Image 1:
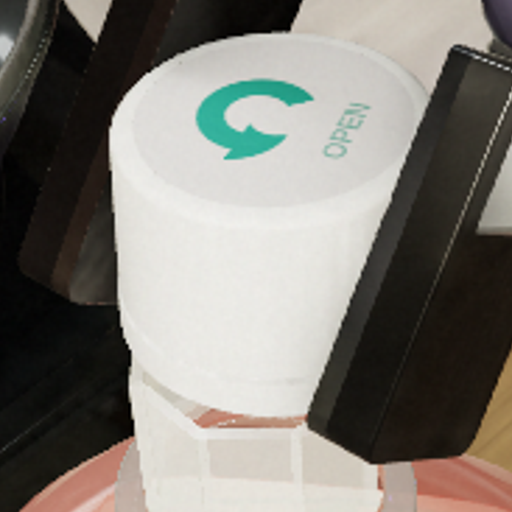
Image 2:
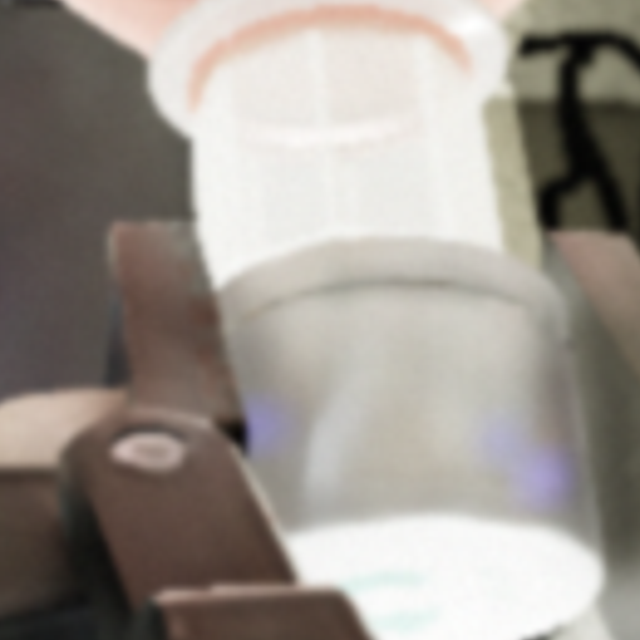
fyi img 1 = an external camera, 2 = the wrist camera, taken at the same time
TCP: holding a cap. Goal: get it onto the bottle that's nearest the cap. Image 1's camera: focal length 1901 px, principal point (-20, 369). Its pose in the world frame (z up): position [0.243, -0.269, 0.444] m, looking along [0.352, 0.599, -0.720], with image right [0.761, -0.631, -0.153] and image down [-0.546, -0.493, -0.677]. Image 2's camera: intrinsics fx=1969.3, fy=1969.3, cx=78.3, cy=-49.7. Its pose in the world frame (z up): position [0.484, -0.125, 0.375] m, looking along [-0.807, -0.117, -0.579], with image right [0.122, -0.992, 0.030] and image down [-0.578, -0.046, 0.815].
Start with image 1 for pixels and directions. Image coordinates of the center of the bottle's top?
(252, 347)
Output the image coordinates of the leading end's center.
(276, 306)
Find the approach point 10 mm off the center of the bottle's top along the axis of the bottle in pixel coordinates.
(247, 277)
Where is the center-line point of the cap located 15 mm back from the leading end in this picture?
(274, 188)
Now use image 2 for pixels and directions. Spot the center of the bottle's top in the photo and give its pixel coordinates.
(353, 296)
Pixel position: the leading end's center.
(376, 328)
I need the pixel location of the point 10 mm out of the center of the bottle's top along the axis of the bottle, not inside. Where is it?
(366, 406)
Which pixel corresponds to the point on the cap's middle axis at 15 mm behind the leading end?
(396, 498)
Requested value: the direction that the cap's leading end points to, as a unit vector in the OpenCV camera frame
[-0.01, -0.77, 0.64]
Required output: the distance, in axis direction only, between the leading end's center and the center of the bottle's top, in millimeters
4.3
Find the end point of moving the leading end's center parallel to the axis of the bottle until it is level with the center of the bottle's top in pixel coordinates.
(370, 282)
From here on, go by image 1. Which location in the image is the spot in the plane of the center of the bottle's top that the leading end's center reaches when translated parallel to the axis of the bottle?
(278, 336)
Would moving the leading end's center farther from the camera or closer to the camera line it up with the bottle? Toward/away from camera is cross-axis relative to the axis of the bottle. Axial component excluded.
closer
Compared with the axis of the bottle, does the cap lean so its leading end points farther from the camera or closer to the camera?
closer
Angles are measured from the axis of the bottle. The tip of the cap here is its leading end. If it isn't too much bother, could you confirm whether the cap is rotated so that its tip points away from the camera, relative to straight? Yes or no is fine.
No
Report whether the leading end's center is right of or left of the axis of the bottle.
right
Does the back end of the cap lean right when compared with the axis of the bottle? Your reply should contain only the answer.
yes
